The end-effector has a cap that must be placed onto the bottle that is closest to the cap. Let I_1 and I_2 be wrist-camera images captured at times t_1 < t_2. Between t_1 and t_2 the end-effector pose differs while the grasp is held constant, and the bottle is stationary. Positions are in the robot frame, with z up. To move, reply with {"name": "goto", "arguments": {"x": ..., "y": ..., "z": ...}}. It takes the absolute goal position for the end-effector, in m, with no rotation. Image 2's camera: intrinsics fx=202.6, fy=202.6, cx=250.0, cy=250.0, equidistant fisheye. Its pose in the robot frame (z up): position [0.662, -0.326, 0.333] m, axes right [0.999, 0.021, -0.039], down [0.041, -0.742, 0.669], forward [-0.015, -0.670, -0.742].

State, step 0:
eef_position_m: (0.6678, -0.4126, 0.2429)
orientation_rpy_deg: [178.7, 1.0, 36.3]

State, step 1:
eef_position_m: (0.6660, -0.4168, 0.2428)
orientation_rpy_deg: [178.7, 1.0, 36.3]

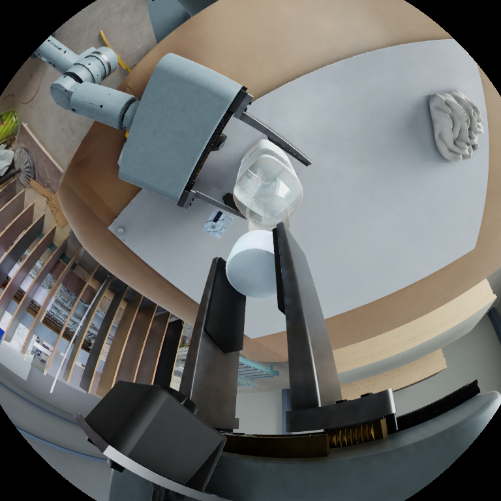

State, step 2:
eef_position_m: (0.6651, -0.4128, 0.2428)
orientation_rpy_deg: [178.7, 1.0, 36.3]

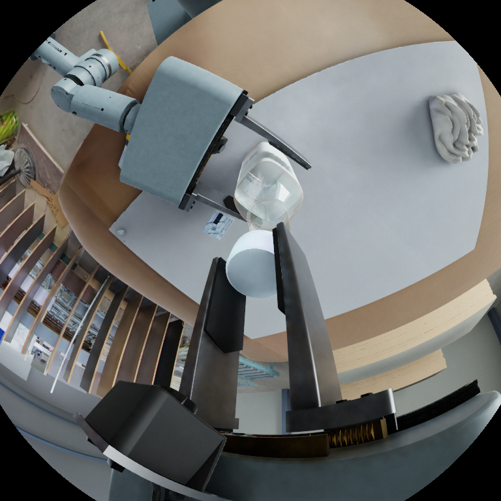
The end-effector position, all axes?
(0.6651, -0.4128, 0.2428)
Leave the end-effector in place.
{"name": "goto", "arguments": {"x": 0.6651, "y": -0.4128, "z": 0.2428}}
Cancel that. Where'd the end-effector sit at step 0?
(0.6678, -0.4126, 0.2429)
